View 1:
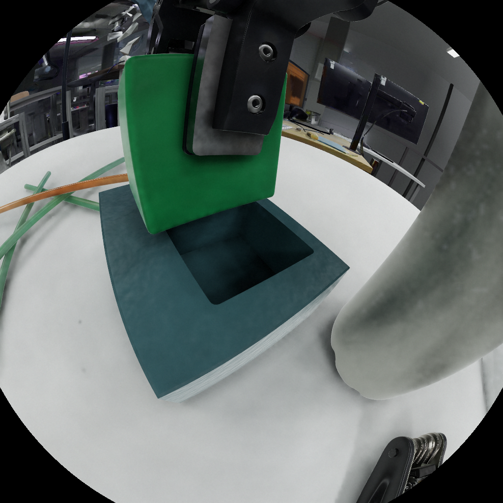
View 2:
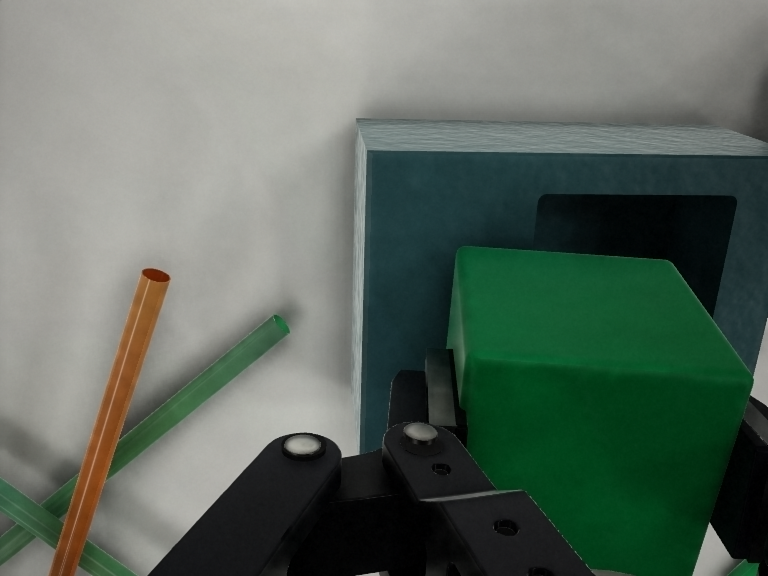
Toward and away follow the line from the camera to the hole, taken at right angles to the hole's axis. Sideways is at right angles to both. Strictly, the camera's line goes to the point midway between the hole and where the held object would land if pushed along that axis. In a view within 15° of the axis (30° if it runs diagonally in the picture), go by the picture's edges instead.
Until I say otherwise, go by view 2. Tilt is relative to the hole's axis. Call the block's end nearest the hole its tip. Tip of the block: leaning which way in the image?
Right
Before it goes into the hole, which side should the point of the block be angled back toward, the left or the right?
It should be angled back toward the left.
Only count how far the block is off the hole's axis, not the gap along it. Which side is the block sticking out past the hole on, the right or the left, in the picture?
left
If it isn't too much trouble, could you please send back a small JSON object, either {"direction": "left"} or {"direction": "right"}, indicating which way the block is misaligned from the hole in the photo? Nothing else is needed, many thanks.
{"direction": "left"}
